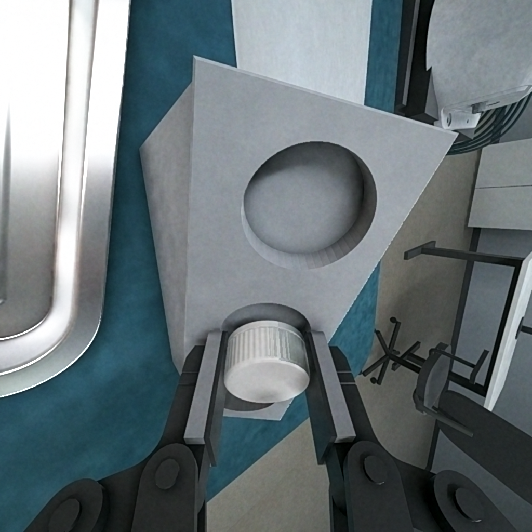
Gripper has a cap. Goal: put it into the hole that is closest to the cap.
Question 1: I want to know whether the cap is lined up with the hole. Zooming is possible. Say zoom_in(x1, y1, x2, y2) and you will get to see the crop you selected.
zoom_in(170, 260, 320, 410)
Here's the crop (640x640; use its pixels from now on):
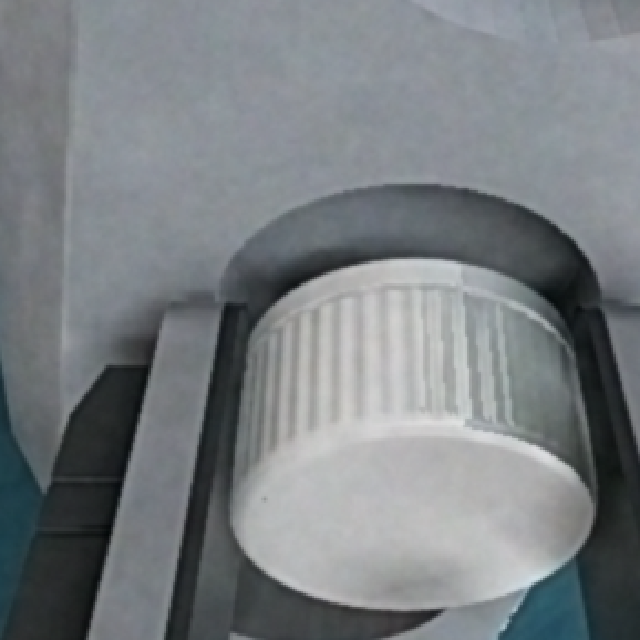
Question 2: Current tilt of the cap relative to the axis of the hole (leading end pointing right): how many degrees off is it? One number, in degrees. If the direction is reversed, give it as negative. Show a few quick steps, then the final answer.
Leading end at [410, 366]
10 mm back along its center line: [412, 461]
If it were straight, that would be at [411, 461]
The difference has a component of 0.9 px right
At about 10.96 px/mm, that's 0.9 / 10.96 = 0.1 mm
Its rear end leans asin(0.1 / 10) = 1° that way, so its leading end points left
=> -1
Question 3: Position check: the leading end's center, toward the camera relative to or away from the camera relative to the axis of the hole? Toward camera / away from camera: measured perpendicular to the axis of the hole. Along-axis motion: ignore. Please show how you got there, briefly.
Leading end at [410, 366], hole at [408, 321]
Gap along the axis ≈ 2.8 mm
Pushed straight in, it lands at [409, 342]
Its miss has a component of 20.8 px away from the camera
Scale that way ≈ 6.22 px/mm
Offset = 20.8 / 6.22 = 3.3 mm
=> Away
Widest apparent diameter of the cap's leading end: 329 px
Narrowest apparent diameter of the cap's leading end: 198 px
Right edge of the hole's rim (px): [601, 318]
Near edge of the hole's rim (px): [406, 183]
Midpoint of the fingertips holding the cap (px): [410, 419]
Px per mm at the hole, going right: 10.0
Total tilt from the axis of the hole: 1°
